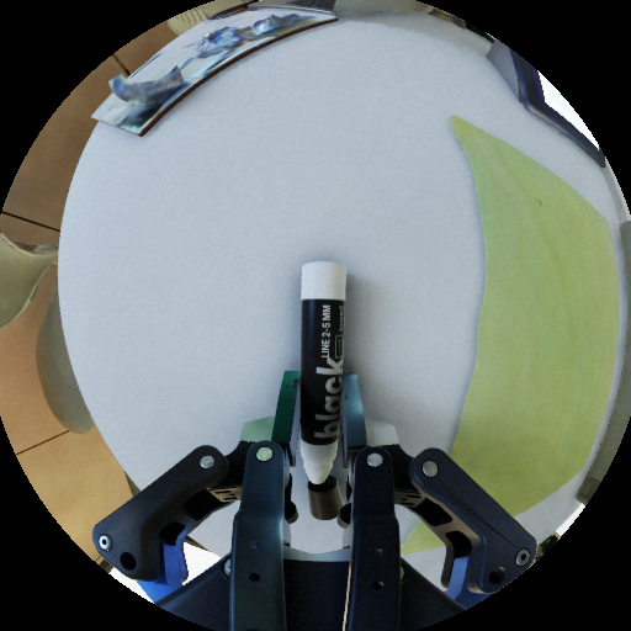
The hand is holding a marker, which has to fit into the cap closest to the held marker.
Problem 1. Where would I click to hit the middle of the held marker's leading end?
[317, 479]
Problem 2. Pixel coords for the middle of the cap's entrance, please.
[322, 483]
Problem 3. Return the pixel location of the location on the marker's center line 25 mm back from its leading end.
[318, 441]
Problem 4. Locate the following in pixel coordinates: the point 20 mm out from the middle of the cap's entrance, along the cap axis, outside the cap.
[316, 455]
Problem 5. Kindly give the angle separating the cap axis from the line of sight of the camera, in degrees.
49°
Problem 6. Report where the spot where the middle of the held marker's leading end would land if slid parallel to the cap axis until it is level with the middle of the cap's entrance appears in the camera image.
[318, 484]
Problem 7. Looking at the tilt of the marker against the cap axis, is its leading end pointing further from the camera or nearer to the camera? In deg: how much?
Further, 1°
